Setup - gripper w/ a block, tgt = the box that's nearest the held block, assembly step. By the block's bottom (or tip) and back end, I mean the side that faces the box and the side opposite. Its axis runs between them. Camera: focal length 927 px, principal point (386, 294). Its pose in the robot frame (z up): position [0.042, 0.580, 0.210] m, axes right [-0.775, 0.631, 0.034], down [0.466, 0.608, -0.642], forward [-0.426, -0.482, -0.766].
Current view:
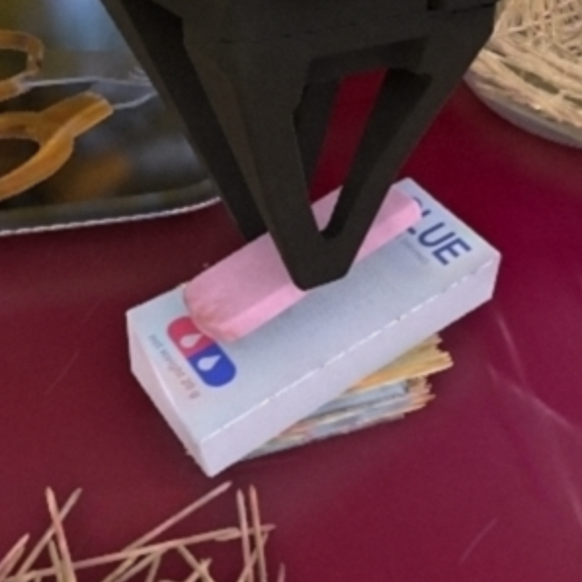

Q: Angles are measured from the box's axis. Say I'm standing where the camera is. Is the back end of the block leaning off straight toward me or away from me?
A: Away

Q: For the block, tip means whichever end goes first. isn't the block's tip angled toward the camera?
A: yes

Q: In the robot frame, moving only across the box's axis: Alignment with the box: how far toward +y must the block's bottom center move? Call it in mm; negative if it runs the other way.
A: 2

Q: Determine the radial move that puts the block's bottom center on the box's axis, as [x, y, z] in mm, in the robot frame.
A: [-1.5, 1.8, 0.0]

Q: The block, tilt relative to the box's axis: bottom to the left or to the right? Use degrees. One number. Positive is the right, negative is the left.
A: 13

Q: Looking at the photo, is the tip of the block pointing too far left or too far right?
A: It's pointing too far right.

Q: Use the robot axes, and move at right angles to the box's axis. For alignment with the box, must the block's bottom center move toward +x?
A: no

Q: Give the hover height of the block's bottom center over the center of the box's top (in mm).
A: 10 mm

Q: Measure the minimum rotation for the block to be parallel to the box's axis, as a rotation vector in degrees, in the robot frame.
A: [-13, -6, 0]

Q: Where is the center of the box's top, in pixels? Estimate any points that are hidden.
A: (311, 287)

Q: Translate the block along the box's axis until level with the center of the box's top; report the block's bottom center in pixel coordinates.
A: (304, 286)

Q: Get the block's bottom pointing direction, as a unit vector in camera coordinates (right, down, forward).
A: [0.20, 0.71, 0.68]

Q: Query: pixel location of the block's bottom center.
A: (302, 263)

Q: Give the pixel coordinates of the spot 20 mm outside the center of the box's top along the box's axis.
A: (309, 238)

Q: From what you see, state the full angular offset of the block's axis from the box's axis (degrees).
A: 15°

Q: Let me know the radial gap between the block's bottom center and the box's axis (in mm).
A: 2 mm
